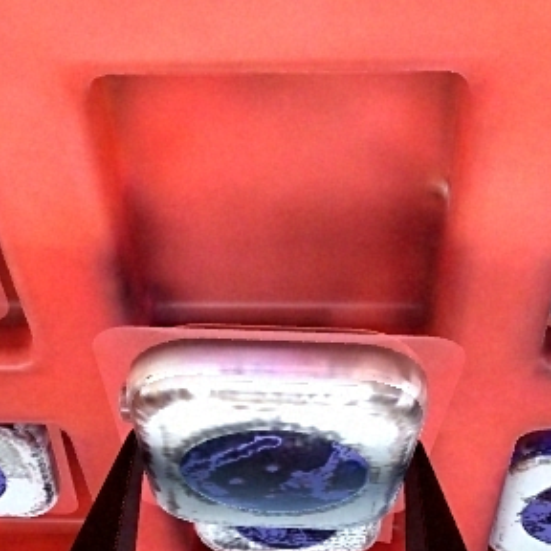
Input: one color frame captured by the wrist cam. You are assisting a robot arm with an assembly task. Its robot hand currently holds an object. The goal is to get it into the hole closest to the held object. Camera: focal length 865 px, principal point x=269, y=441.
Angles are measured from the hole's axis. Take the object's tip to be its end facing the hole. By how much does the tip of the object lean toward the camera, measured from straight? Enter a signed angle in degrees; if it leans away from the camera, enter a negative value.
11°
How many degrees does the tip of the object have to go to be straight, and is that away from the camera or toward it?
11°, away from the camera
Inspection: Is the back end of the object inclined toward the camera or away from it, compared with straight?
The back end is inclined 11° away from the camera.
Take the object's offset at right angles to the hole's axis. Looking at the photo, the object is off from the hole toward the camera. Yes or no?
No
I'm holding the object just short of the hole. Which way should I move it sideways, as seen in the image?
Left.
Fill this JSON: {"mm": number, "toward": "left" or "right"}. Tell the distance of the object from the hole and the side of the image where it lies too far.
{"mm": 0.7, "toward": "right"}
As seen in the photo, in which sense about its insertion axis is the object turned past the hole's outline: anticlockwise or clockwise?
clockwise
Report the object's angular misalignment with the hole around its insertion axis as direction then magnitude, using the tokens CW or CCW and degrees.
CW 4
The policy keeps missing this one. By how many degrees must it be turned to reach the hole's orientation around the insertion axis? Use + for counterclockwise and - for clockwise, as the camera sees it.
4°
